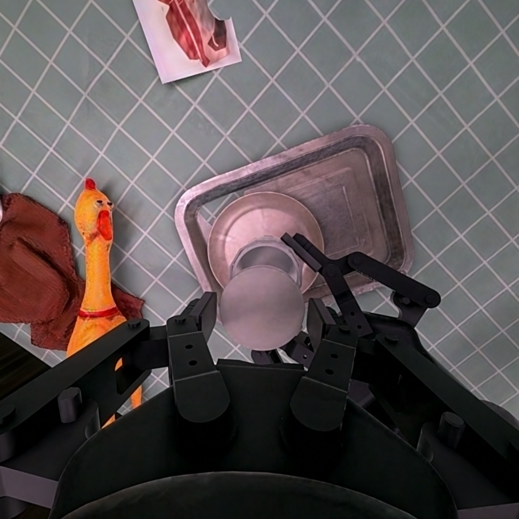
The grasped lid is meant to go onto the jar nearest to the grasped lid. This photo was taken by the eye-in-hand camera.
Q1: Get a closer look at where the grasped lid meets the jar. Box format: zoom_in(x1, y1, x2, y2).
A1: zoom_in(190, 180, 400, 390)
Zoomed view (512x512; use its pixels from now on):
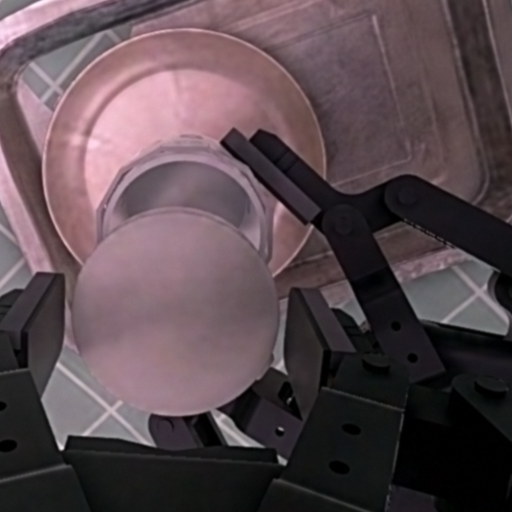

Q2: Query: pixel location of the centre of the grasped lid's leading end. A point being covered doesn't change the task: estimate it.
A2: x=181, y=307

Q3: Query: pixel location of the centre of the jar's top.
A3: x=184, y=235

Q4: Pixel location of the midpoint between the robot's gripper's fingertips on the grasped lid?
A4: x=175, y=317

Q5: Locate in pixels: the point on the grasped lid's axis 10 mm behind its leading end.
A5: x=181, y=318

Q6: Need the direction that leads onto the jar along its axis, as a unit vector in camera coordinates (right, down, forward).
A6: [0.03, -0.21, 0.98]

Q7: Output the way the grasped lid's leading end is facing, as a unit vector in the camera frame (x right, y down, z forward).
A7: [0.03, -0.08, 1.00]

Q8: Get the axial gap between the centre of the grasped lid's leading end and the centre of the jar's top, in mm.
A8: 7 mm

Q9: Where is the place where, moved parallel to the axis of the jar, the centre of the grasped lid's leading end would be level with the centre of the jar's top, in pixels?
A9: x=181, y=297

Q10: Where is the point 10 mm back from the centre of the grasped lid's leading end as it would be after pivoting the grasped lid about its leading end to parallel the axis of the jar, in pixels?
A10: x=181, y=323

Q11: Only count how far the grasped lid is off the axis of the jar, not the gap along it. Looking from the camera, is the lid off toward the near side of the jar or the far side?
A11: Far side

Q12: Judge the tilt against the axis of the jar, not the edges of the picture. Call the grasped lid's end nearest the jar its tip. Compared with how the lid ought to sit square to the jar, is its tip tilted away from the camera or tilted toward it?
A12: Away from the camera

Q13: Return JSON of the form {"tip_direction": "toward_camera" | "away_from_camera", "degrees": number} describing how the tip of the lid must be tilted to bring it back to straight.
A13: {"tip_direction": "toward_camera", "degrees": 8}

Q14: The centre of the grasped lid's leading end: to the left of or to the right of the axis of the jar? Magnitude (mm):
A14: Left, 1 mm
